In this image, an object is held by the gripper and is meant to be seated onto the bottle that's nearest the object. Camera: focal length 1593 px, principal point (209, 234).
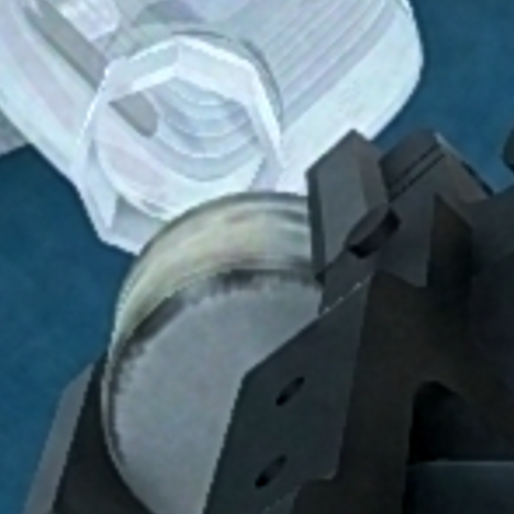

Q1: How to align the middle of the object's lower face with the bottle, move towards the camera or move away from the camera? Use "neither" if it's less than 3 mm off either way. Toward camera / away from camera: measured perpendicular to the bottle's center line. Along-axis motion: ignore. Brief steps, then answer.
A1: Leading end at (263, 331), bottle at (175, 168)
Gap along the axis ≈ 28.7 mm
Pushed straight on, it lands at (261, 245)
Its miss has a component of 72.0 px away from the camera
Scale that way ≈ 7.66 px/mm
Offset = 72.0 / 7.66 = 9.4 mm
So: Towards
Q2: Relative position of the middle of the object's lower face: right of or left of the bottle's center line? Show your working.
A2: Leading end at (263, 331), bottle at (175, 168)
Gap along the axis ≈ 28.7 mm
Pushed straight on, it lands at (261, 245)
Its miss has a component of 89.1 px right
Scale that way ≈ 8.04 px/mm
Offset = 89.1 / 8.04 = 11.1 mm
So: Right
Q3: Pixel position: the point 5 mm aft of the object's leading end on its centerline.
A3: (263, 350)
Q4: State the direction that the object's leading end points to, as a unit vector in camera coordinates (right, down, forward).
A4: [0.03, -0.33, 0.94]
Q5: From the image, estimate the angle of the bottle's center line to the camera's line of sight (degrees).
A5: 16°
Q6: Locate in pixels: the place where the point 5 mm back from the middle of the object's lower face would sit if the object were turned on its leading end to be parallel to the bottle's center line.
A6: (264, 349)
